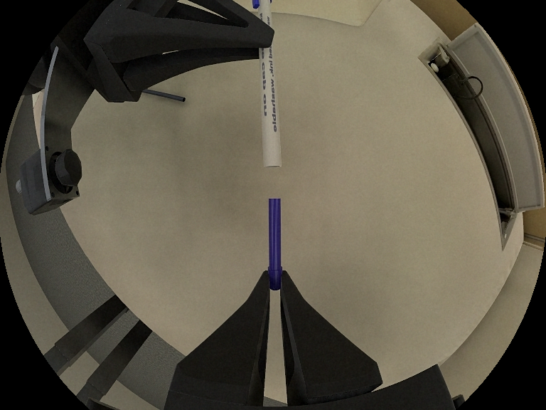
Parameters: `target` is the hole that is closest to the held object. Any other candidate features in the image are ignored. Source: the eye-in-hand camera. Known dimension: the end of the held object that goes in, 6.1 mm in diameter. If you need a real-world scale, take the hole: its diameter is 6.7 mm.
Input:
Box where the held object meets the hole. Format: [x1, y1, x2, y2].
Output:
[210, 140, 340, 270]
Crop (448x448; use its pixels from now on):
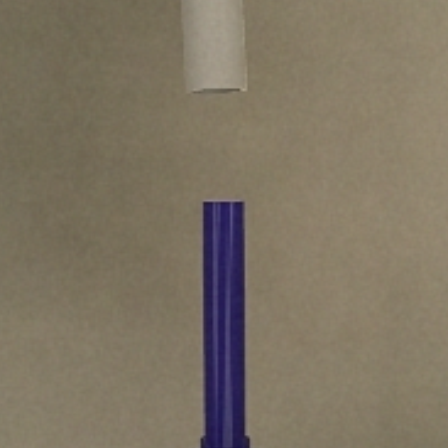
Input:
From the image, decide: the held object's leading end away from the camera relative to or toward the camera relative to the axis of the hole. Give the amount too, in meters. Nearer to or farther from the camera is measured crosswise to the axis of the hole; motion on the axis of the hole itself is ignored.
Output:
Can't tell exactly from this view: probably between 0.0040 m away and 0.0190 m away. A closer look or another angle would help.
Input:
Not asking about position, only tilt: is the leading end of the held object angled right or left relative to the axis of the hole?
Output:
Right
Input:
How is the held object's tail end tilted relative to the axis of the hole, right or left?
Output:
Left
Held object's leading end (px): (223, 200)
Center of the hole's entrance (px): (216, 90)
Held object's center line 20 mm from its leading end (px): (224, 337)
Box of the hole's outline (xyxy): [190, 88, 241, 93]
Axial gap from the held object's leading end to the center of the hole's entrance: 0.0151 m
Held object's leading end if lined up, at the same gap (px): (221, 204)
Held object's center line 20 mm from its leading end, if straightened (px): (229, 336)
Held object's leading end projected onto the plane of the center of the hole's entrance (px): (218, 94)
